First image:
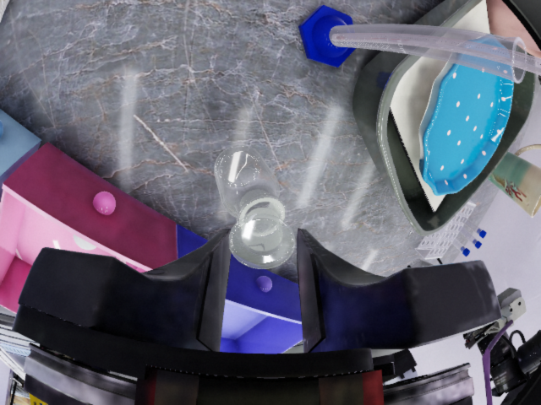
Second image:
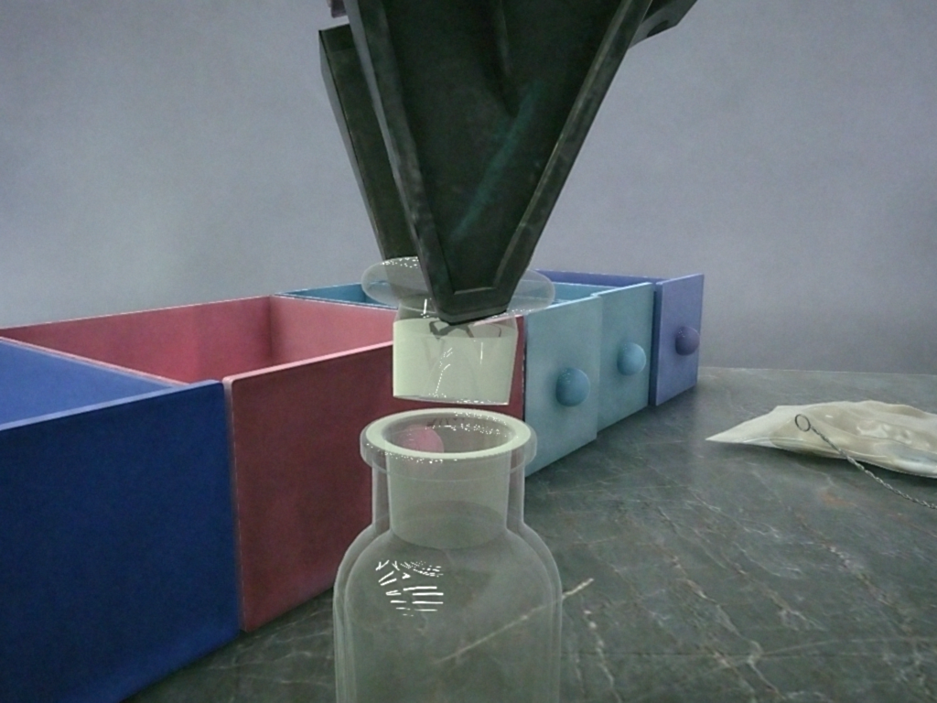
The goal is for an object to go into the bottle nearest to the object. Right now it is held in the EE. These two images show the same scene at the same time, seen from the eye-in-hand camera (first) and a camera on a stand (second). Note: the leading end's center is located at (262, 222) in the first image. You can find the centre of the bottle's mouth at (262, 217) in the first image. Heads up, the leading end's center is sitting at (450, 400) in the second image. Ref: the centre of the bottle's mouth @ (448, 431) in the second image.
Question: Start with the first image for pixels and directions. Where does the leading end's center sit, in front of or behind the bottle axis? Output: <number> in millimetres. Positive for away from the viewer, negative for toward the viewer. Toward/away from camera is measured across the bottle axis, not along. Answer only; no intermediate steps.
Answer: -1.3

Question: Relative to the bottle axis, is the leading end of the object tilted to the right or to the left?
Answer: Right

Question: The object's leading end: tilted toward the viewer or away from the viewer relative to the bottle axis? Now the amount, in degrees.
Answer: Away, 12 degrees

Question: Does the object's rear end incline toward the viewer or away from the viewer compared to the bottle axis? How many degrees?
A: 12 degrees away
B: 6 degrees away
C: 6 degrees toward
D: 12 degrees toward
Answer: D
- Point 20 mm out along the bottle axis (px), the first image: (272, 237)
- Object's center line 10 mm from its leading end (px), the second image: (454, 349)
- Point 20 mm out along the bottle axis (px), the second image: (448, 328)
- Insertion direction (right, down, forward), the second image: [-0.01, 0.98, 0.20]
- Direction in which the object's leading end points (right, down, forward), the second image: [-0.06, 0.99, -0.11]
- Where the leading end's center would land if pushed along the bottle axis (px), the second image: (450, 428)
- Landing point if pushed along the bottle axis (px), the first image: (260, 217)

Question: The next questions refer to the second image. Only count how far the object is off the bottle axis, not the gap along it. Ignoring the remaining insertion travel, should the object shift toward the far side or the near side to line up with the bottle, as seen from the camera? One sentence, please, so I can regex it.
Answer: It should shift toward the near side.

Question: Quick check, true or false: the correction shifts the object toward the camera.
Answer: True

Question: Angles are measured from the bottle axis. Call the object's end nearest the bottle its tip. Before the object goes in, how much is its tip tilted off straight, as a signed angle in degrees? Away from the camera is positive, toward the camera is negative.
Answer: -18°

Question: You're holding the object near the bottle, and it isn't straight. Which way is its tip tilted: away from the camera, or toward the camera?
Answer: toward
